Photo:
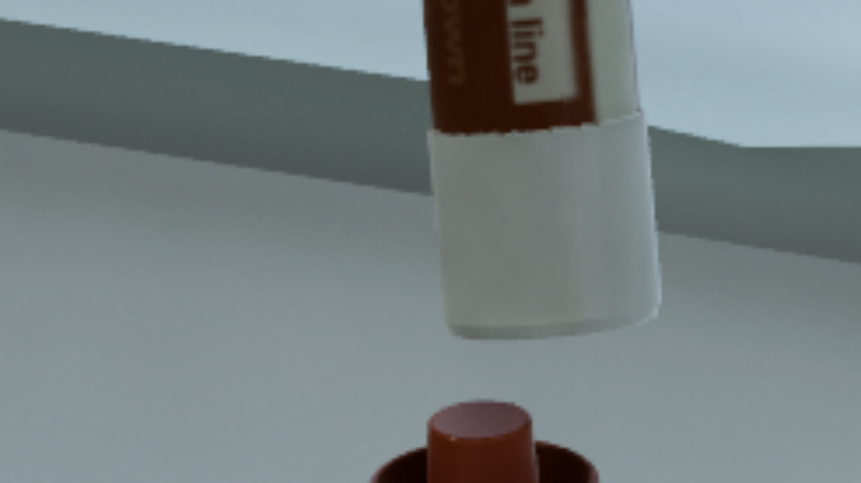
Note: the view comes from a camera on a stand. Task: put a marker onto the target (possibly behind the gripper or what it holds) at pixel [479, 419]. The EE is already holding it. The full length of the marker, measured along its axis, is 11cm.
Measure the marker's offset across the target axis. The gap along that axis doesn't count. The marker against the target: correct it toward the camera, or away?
toward the camera
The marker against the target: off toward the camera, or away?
away
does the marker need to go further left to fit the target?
yes
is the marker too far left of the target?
no
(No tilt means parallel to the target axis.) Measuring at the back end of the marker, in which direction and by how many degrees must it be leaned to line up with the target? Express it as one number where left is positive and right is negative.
-2°
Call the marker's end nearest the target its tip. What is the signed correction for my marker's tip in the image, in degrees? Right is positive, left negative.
-2°
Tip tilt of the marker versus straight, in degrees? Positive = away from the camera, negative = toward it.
-15°
